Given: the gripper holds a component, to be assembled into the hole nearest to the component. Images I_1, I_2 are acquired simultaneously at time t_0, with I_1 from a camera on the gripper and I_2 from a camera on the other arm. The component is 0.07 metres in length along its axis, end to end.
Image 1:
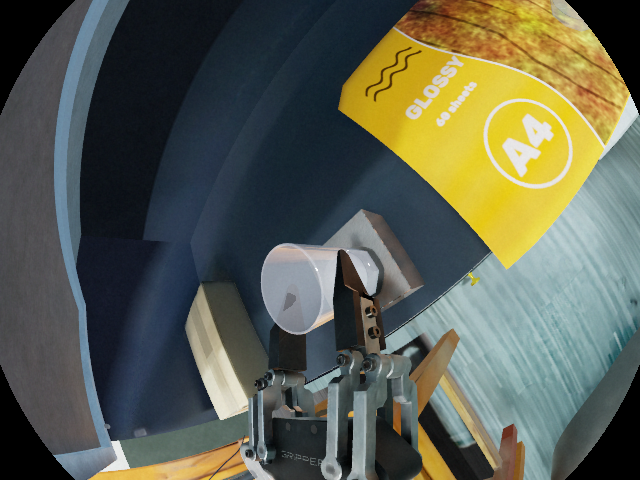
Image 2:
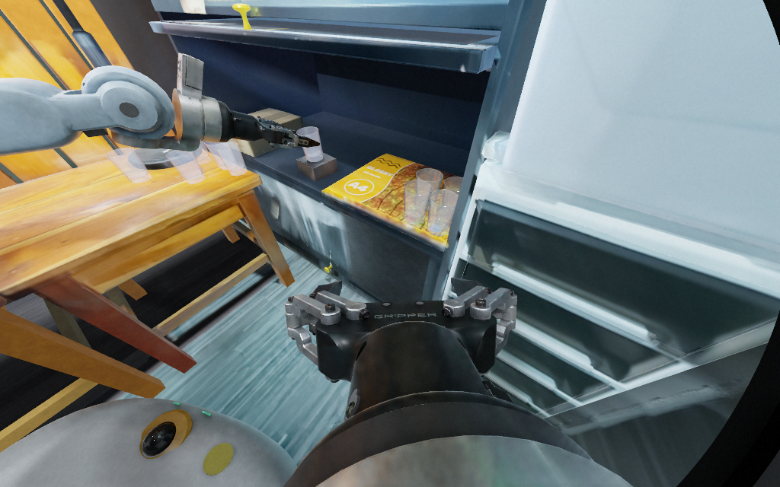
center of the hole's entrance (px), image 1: [358, 274]
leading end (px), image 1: [355, 274]
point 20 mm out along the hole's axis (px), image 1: [343, 276]
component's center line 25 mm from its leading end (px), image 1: [336, 279]
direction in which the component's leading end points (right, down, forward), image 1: [0.65, -0.01, 0.76]
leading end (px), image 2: [315, 158]
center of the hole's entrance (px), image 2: [315, 159]
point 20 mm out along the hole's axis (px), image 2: [314, 152]
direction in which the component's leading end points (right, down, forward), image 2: [0.05, 0.68, 0.73]
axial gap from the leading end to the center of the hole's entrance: 0.35 cm
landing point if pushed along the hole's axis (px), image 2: [315, 159]
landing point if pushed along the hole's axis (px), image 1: [358, 274]
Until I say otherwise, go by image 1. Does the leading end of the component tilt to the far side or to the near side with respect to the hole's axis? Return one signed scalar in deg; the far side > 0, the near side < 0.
0
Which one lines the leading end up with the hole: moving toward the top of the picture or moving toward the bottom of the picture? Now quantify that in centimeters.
0.01 cm down
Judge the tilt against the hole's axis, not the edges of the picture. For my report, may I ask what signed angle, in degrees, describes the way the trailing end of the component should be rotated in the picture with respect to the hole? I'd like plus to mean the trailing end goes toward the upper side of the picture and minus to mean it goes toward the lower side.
+4°
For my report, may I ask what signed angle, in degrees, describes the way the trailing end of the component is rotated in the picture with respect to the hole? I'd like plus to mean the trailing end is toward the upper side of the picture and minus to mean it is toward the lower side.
-4°
